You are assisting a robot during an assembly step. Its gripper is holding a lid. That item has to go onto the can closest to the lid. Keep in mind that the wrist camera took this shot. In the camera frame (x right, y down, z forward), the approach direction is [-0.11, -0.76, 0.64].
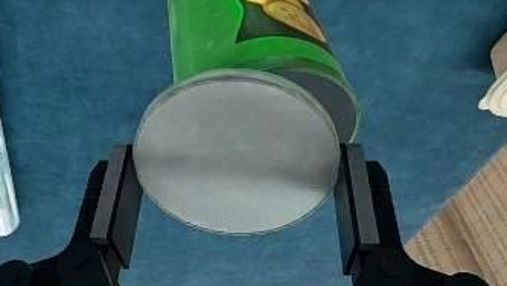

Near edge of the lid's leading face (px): (216, 68)
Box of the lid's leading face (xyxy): [136, 67, 338, 222]

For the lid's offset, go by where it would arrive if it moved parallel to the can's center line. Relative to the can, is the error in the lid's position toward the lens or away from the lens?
Toward the lens

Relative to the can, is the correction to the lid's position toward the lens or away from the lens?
Away from the lens
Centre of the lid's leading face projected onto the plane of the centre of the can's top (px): (231, 135)
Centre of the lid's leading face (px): (235, 155)

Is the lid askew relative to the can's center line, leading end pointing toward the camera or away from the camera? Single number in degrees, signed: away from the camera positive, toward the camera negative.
12

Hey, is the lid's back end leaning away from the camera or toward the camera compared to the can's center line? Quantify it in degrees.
12 deg toward
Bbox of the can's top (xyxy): [177, 66, 359, 191]

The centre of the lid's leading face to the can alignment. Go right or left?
Right

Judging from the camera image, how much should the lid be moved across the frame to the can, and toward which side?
13 mm toward the right
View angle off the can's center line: 50 deg
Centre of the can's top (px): (268, 138)
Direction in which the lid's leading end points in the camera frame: [0.08, -0.63, 0.77]
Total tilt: 15 deg
